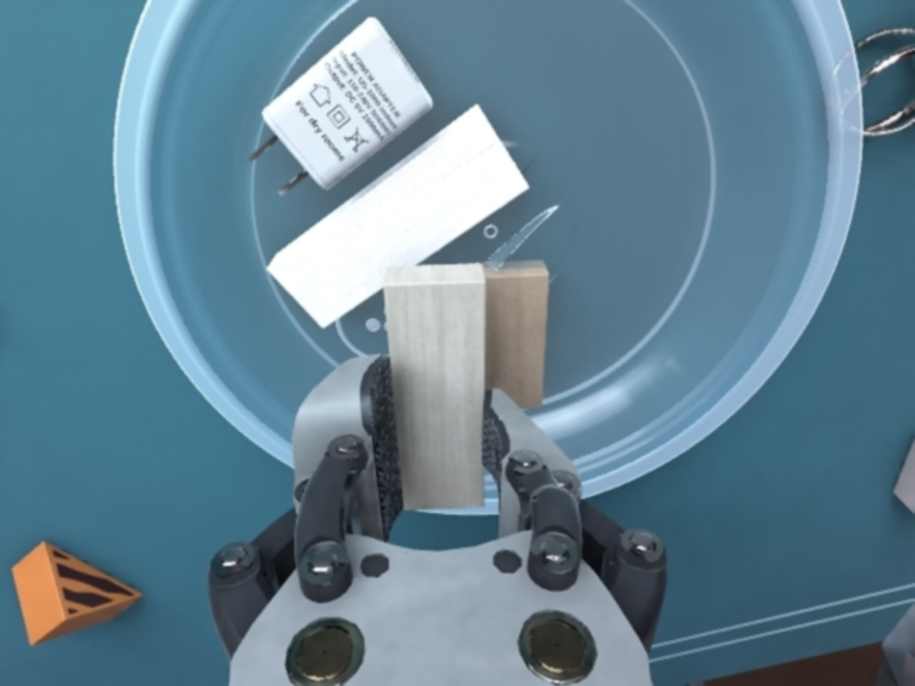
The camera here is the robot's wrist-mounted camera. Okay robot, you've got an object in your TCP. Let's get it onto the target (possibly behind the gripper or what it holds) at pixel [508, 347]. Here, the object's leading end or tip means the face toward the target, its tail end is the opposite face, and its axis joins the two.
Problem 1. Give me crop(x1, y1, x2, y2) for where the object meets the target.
crop(180, 220, 570, 610)
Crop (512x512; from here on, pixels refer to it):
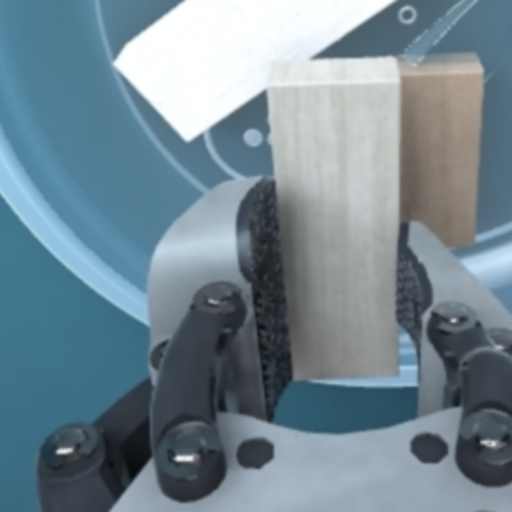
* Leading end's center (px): [340, 216]
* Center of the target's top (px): [430, 167]
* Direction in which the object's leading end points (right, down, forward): [-0.03, -0.49, 0.87]
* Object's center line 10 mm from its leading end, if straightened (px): [340, 238]
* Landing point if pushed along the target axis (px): [339, 176]
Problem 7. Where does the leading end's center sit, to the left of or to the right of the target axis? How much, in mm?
Left, 26.7 mm
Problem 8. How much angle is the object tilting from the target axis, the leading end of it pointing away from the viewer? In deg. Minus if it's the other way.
0.8
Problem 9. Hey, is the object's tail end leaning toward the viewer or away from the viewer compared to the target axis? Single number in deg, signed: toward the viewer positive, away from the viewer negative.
0.8
